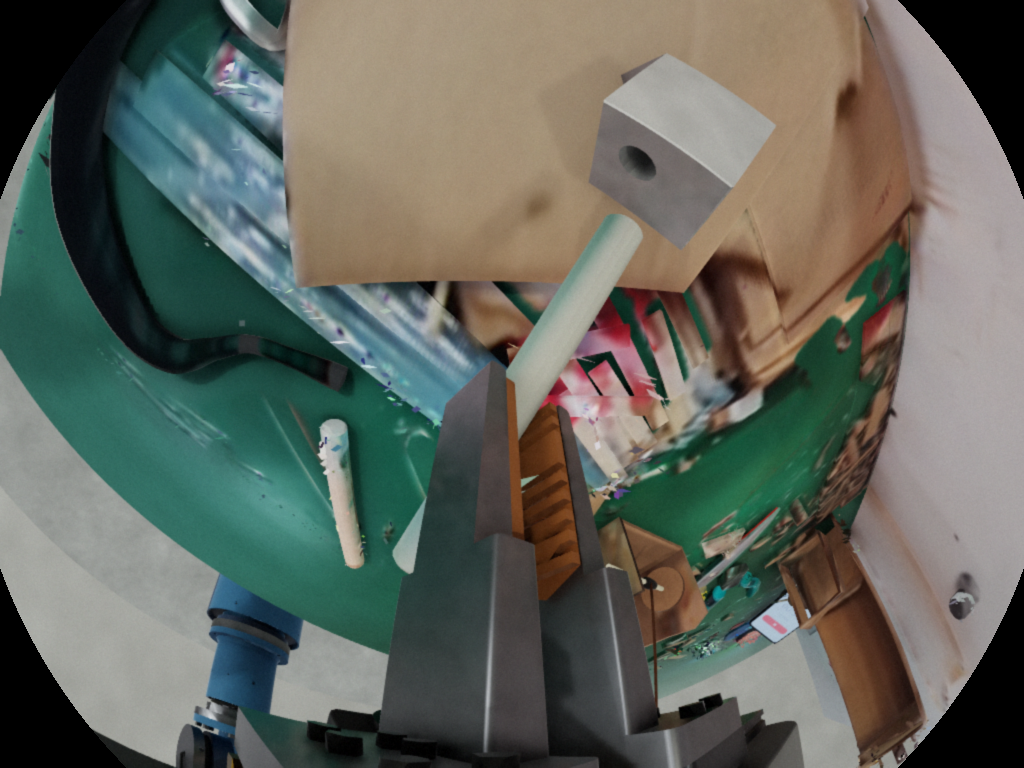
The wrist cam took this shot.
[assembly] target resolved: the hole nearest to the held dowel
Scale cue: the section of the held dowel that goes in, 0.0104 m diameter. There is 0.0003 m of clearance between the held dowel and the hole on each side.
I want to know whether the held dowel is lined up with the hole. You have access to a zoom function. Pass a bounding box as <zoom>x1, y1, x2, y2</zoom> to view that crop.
<zoom>500, 60, 750, 310</zoom>
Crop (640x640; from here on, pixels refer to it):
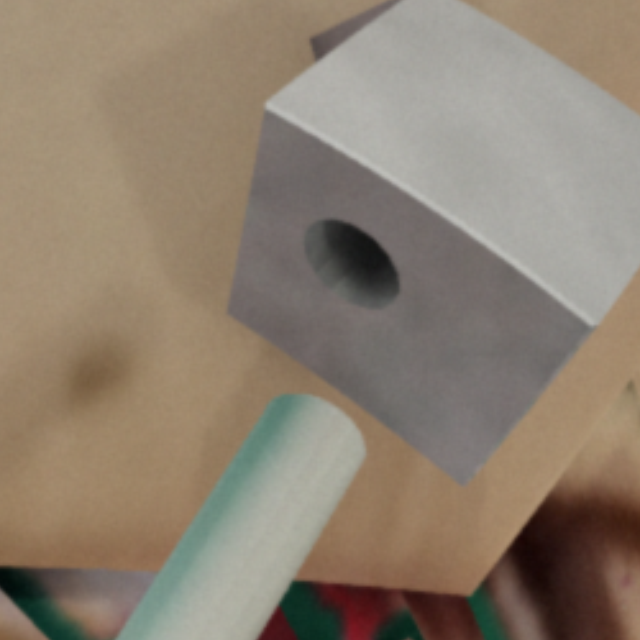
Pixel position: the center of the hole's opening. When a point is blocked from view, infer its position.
[350, 265]
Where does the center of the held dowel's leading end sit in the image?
[321, 424]
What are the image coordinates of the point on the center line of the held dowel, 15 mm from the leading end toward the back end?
[248, 542]
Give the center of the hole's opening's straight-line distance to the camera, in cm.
10.2 cm
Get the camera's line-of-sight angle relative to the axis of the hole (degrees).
51
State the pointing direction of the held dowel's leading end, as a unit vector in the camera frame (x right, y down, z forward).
[0.54, -0.84, 0.03]
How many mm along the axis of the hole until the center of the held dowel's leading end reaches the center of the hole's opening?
15.0 mm
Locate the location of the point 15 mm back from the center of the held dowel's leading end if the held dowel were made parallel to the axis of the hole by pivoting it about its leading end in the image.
[229, 529]
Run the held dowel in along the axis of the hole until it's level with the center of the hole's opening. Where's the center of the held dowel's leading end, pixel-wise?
[399, 335]
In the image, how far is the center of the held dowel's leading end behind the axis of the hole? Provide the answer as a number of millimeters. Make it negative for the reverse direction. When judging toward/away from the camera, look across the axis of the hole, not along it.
3.5
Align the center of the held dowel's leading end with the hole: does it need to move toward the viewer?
Yes
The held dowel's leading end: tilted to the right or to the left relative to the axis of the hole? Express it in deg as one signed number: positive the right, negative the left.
-8
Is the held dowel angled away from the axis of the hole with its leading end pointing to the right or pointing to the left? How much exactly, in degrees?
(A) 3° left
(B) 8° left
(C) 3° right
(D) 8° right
B
